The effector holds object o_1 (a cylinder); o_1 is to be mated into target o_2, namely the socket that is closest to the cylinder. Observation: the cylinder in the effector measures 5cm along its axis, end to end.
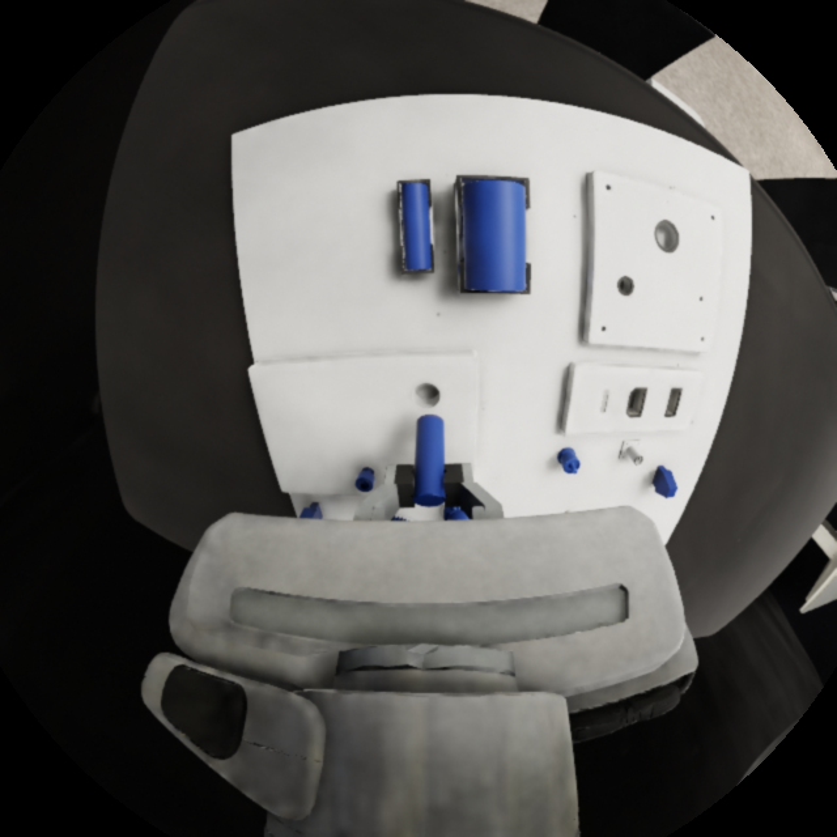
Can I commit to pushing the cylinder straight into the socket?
Not yet. Tilt the cylinder's tail end 2 degrees left and 25 degrees towards the camera, pivoting on its leading end. Move the cylinder 3 mm left and 9 mm towards the camera. Then slide it straight in.
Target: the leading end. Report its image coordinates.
[430, 422]
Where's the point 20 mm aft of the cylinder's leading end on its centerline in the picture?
[429, 451]
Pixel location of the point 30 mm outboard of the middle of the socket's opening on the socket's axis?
[424, 418]
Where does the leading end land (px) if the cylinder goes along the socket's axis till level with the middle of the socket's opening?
[430, 409]
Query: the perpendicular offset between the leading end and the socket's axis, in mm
10
